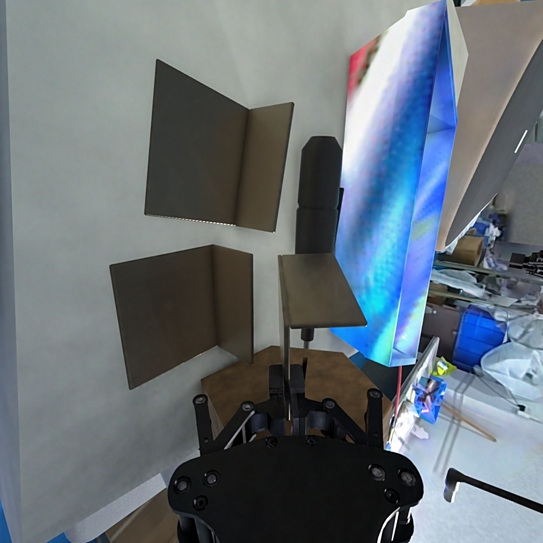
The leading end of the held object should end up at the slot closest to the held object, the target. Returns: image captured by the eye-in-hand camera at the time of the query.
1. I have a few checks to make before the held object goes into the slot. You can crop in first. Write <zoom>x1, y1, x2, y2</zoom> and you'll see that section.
<zoom>140, 240, 420, 520</zoom>
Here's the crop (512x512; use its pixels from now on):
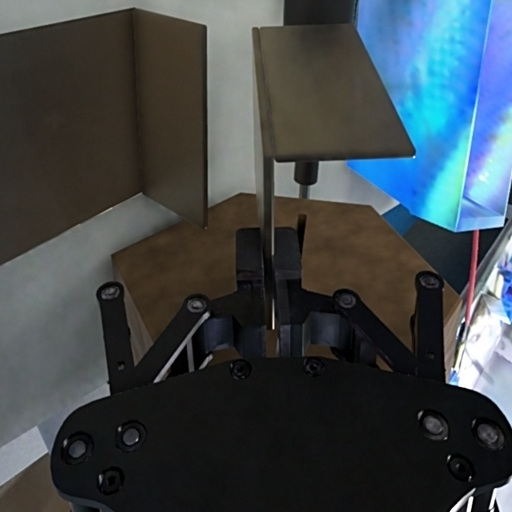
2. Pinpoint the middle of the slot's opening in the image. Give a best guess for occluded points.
(293, 276)
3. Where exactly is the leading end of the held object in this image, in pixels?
(262, 236)
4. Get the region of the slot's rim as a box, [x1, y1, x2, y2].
[274, 213, 307, 366]
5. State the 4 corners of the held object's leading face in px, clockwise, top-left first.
(254, 170), (261, 169), (274, 328), (264, 329)
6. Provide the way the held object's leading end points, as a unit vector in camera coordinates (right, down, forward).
[0.03, 0.88, 0.47]
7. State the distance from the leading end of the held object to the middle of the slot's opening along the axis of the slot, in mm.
16.6 mm
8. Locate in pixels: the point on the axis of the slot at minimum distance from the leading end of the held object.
(294, 240)
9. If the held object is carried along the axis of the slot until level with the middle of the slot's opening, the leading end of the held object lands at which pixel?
(262, 271)
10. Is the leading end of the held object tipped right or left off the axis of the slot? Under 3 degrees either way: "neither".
neither
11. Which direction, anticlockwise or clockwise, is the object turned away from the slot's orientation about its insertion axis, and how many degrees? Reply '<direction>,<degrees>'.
anticlockwise,12
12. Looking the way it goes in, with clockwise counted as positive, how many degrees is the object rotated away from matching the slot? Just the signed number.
-12
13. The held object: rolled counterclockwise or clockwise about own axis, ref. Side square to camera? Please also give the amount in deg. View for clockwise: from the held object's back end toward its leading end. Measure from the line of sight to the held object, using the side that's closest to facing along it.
Counterclockwise, 3 degrees
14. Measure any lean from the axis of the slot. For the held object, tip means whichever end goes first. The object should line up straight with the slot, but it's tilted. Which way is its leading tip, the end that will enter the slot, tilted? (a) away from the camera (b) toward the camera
a
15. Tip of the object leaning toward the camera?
No
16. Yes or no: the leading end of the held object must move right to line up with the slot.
Yes
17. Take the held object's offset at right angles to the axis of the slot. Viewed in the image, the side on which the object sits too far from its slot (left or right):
Left
